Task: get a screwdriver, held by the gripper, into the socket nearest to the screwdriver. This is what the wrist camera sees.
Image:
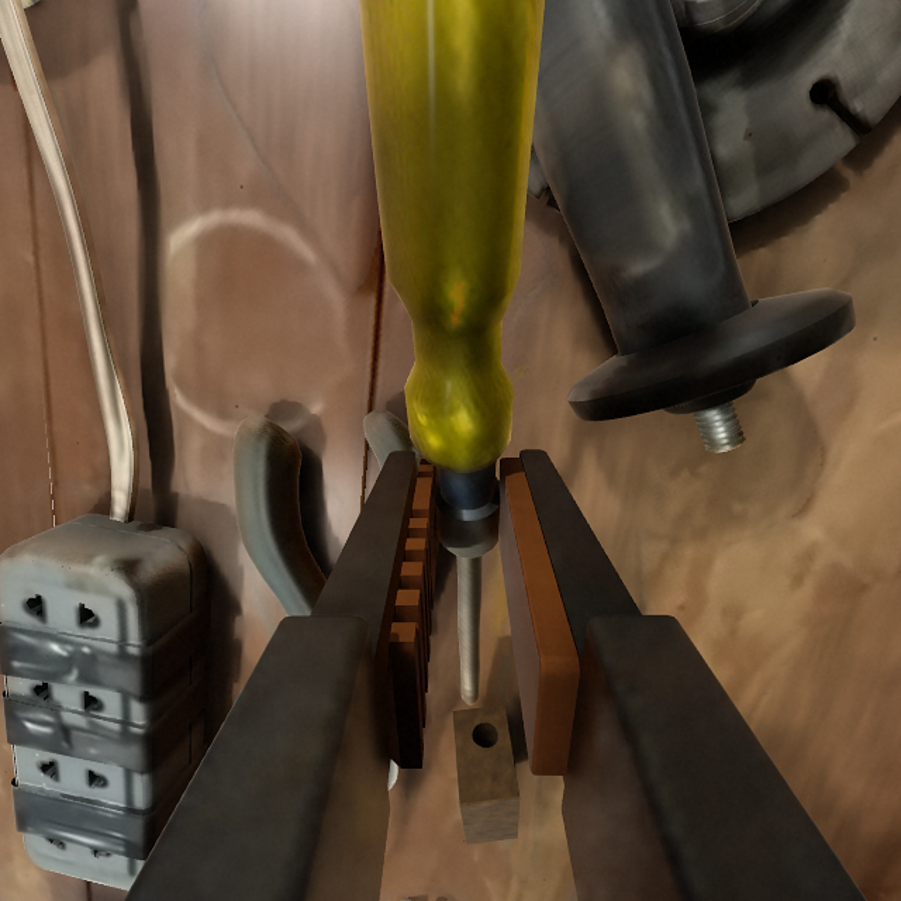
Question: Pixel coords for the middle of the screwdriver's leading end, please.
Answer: [470, 702]
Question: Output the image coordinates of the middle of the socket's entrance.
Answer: [485, 735]
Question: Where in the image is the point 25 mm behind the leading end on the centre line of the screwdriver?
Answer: [470, 660]
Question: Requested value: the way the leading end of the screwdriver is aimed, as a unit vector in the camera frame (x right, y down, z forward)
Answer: [0.02, 0.76, 0.65]
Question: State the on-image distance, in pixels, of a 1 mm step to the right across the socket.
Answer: 3.7
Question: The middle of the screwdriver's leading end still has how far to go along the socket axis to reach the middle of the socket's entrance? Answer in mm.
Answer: 7.0 mm
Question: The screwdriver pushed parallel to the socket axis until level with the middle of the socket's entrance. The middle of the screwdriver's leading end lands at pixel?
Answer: [471, 713]
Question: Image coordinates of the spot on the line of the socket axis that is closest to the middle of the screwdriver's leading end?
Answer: [484, 724]
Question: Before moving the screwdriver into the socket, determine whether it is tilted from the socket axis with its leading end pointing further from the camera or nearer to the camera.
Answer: Further
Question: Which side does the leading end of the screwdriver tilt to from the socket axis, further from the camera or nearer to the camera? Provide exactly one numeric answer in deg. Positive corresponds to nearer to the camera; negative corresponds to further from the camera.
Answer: -2.8
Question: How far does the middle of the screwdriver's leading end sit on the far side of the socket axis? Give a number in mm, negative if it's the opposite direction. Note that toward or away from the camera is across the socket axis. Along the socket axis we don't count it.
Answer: 5.9
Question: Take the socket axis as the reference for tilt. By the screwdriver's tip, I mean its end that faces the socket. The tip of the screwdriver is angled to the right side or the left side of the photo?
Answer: It is angled to the left side.
